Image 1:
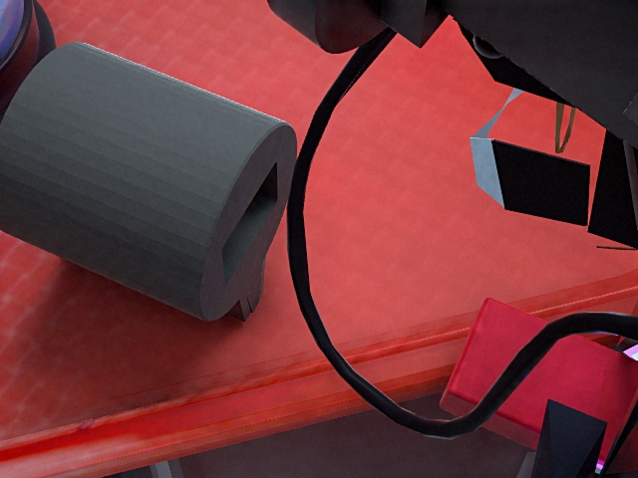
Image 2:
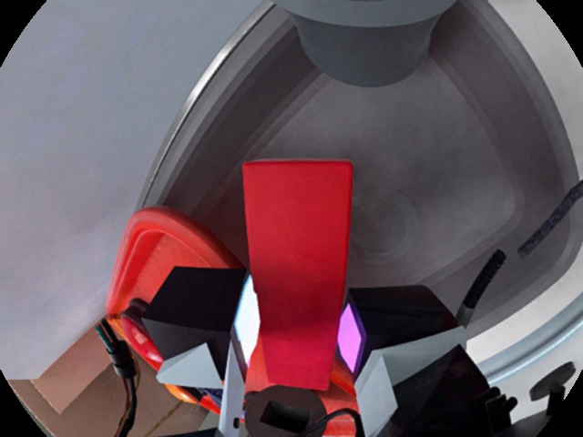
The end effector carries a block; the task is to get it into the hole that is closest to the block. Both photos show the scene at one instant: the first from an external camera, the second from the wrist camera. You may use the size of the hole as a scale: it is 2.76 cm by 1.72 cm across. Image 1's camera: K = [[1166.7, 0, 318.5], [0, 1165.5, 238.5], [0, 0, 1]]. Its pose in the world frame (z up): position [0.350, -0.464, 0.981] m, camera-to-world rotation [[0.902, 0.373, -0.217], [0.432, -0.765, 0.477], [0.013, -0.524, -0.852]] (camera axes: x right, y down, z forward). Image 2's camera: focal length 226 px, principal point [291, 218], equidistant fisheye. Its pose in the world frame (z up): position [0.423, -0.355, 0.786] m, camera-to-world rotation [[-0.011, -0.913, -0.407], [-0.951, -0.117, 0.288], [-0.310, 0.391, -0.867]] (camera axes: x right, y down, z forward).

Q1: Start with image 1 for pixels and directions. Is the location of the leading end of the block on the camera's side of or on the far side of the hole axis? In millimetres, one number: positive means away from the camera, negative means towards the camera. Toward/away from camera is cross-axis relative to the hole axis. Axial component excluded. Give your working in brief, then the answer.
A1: Image 1: leading end at [462, 351], hole at [251, 223]
Image 2: leading end at [300, 374], hole at [285, 417]
Let g be the gap along the axis, d the offset away from image 1's camera, and s the offset downward in image 1
s ≈ 8.4 mm
In image 1 it looks 55.4 mm out along the axis: 0.96 g + 0.27 d = 55.4
In image 2 it looks 18.4 mm out along the axis: 0.27 g + 0.96 d + 0.04 s = 18.4
Solving: g = 56.9 mm, d = 2.8 mm
Final answer: 2.8

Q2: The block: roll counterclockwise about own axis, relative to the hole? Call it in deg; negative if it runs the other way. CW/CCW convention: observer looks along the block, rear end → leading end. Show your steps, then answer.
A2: Across its leading end, its midline runs from [442, 400] to [481, 304]
Matched to the hole, that would run from [443, 397] to [479, 307]
So it's rolled about 8° counterclockwise
Final answer: 8

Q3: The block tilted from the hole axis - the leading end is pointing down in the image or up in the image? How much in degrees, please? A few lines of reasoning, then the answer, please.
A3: Leading end at [462, 351]
30 mm back along its center line: [585, 405]
If it were straight, that would be at [587, 404]
The difference has a component of 1.7 px down in the image
At about 4.48 px/mm, that's 1.7 / 4.48 = 0.4 mm
Its rear end leans asin(0.4 / 30) = 1° that way, so its leading end points up in the image
Final answer: 1° up

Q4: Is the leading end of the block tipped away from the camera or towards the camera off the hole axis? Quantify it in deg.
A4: 6° towards

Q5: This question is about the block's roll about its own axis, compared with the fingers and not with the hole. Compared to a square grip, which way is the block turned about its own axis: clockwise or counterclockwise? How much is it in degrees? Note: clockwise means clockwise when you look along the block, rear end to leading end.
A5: 11° clockwise

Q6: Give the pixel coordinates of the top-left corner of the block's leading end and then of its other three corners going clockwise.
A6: [487, 294], [447, 391], [437, 408], [475, 314]

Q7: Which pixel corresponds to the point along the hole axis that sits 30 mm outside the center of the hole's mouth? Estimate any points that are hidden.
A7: [367, 271]

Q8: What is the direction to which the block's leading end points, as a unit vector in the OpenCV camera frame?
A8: [-0.91, -0.39, 0.11]

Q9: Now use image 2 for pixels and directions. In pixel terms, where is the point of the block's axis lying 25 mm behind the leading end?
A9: [300, 337]

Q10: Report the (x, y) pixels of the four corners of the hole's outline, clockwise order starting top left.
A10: [269, 399], [311, 411], [303, 435], [258, 421]

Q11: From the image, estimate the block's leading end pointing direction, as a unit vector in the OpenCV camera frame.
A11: [0.02, 0.95, 0.30]

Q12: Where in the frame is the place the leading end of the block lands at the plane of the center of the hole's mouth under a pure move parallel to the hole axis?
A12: [298, 411]

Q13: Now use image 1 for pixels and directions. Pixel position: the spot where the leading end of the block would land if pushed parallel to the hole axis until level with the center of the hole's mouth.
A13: [240, 257]

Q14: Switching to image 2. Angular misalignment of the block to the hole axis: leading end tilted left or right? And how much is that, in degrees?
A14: 0°

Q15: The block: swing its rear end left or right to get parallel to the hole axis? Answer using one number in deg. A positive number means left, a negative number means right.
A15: 0

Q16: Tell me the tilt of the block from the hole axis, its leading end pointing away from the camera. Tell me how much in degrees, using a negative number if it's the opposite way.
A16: -6
